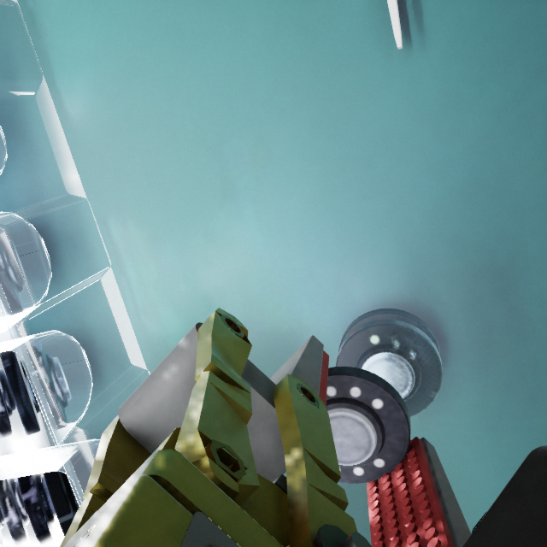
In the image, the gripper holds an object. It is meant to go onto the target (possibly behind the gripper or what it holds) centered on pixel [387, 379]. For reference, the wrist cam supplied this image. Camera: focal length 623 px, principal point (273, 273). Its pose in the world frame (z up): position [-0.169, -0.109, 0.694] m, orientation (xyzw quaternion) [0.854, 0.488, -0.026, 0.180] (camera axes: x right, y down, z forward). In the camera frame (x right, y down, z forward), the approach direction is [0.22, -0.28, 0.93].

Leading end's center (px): (348, 421)
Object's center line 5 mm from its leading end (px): (346, 430)
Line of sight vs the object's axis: 32.0°
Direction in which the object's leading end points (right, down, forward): [0.23, -0.31, 0.92]
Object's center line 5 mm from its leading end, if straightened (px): (346, 430)
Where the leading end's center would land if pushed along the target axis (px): (357, 376)
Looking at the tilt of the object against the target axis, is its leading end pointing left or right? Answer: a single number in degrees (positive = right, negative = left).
0.5
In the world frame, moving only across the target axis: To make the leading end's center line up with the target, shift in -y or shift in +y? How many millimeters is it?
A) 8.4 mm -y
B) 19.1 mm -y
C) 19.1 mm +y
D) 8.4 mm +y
D
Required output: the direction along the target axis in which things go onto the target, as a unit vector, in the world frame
[0.00, 0.00, -1.00]
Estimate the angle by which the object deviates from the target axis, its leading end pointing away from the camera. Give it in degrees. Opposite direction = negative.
-1.7
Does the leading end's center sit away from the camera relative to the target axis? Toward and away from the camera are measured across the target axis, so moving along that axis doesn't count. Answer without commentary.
Yes
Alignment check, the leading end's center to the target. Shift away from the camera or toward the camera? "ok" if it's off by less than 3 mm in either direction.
ok
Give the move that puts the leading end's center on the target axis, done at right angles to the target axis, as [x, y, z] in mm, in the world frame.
[5.3, 8.4, 0.0]
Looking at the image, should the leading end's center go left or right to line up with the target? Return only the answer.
Right
